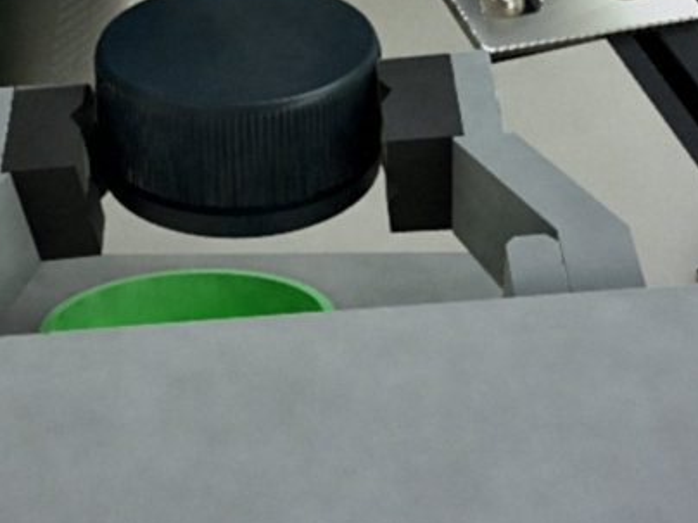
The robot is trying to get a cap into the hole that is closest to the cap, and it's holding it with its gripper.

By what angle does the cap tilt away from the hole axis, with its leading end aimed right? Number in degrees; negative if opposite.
0
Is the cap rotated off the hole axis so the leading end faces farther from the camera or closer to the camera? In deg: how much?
Farther, 17°
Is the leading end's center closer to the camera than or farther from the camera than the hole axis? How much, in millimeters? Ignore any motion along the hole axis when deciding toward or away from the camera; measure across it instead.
Closer, 16.3 mm
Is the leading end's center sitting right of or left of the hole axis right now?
Right
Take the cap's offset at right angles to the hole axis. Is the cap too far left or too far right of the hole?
right
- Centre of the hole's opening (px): [188, 319]
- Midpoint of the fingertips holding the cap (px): [237, 96]
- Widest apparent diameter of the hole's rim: 275 px
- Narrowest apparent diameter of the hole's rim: 102 px
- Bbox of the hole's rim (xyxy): [50, 272, 324, 376]
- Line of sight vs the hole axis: 68°
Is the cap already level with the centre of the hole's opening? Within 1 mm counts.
No
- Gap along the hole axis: 30.0 mm
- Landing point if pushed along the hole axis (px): [250, 357]
